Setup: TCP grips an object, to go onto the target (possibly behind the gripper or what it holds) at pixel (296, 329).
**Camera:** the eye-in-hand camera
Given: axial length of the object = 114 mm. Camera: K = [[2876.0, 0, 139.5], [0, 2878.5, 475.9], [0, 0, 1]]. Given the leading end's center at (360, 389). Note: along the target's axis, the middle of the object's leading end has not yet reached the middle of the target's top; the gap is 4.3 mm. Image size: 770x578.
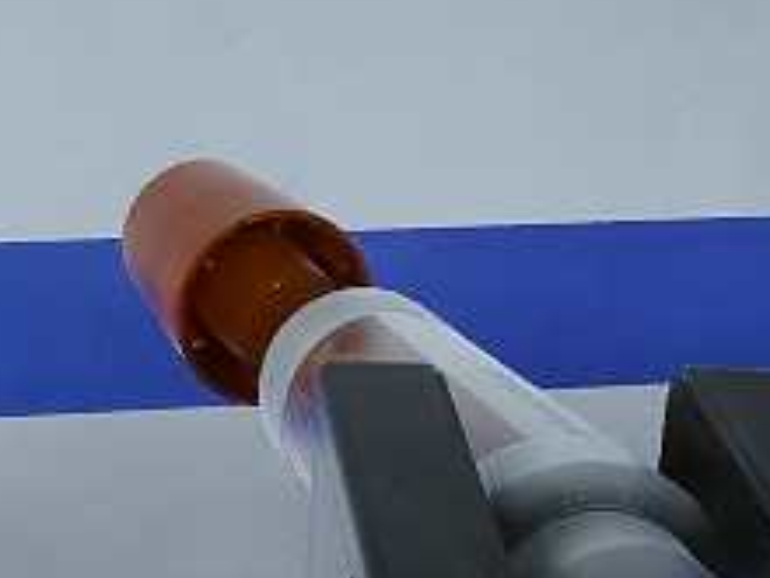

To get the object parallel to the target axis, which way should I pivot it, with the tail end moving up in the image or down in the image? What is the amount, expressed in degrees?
Down, 12 degrees

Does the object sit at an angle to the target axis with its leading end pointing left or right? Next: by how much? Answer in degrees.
Right, 12 degrees

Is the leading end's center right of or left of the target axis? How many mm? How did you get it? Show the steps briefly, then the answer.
Leading end at (360, 389), target at (296, 329)
Gap along the axis ≈ 4.3 mm
Pushed straight on, it lands at (343, 372)
Its miss has a component of 48.7 px right
Scale that way ≈ 11.0 px/mm
Offset = 48.7 / 11.0 = 4.4 mm
Answer: Right, 4.4 mm

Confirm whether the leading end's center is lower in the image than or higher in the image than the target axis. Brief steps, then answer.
Leading end at (360, 389), target at (296, 329)
Gap along the axis ≈ 4.3 mm
Pushed straight on, it lands at (343, 372)
Its miss has a component of 48.4 px down in the image
Scale that way ≈ 10.94 px/mm
Offset = 48.4 / 10.94 = 4.4 mm
Answer: Lower
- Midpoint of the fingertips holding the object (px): (536, 522)
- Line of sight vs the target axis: 27 degrees
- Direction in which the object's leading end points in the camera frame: [-0.06, -0.17, 0.98]
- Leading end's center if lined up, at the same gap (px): (312, 345)
